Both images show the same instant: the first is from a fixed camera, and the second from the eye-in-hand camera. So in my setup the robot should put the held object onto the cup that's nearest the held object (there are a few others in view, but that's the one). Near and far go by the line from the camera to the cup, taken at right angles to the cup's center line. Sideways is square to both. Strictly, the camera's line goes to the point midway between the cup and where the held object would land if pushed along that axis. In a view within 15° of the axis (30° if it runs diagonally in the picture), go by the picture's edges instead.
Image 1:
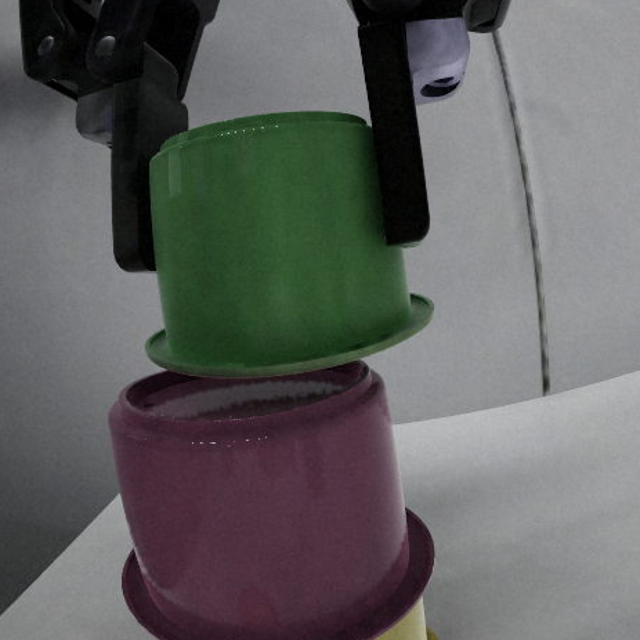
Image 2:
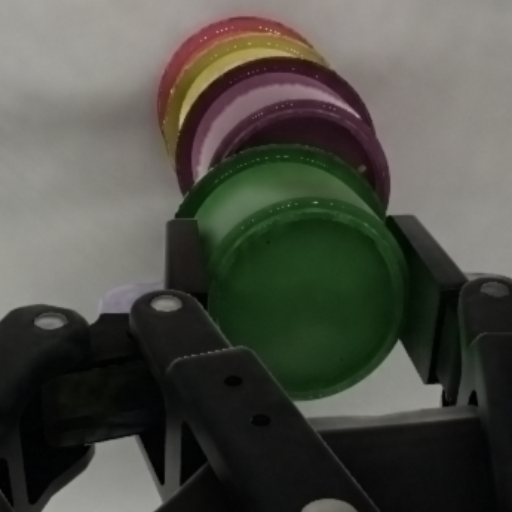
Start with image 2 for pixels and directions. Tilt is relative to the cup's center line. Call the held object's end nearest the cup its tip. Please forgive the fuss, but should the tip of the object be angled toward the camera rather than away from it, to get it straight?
Yes
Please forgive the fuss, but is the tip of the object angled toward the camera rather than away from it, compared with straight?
No
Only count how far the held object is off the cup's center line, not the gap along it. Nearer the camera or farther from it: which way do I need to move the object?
Nearer the camera.
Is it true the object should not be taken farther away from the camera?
Yes
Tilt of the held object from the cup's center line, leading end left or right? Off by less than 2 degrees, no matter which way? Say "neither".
Left
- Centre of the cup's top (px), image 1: (243, 378)
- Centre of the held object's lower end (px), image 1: (290, 330)
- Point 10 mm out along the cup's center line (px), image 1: (235, 320)
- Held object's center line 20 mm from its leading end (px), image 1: (275, 226)
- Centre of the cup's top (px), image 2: (301, 197)
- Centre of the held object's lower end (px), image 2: (279, 256)
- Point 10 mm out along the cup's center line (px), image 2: (308, 210)
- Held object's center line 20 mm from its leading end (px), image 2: (294, 281)
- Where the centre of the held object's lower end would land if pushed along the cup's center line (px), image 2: (276, 247)
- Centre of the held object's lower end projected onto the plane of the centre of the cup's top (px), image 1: (293, 359)
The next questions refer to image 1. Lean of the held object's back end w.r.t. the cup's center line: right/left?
Left
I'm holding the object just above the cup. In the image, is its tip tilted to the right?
Yes
